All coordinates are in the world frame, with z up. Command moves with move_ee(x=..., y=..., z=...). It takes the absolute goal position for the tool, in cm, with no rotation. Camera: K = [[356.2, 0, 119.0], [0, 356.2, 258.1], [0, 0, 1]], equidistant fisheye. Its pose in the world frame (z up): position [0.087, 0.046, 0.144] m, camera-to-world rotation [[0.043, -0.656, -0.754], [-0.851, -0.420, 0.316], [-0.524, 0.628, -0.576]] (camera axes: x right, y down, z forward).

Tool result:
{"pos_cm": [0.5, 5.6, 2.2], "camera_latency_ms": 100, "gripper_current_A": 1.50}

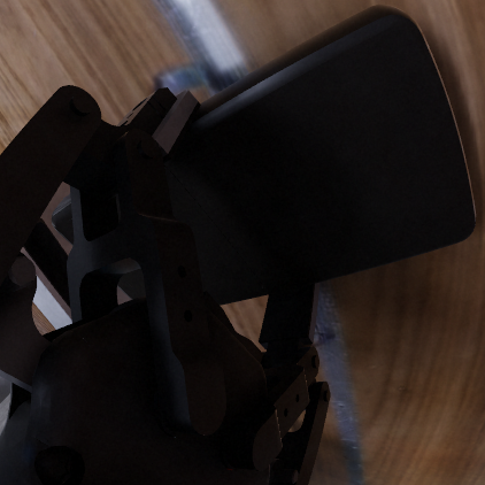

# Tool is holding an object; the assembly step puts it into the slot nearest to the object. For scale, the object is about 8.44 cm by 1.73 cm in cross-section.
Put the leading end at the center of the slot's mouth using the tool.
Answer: move_ee(x=-2.2, y=7.7, z=2.9)

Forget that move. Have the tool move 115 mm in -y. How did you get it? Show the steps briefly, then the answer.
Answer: Now at [0.5, 5.6, 2.2]
Move by [0.0, -11.5, 0.0]
x: 0.5 + 0.0 = 0.5
y: 5.6 - 11.5 = -5.9
z: 2.2 + 0.0 = 2.2
Final answer: move_ee(x=0.5, y=-5.9, z=2.2)
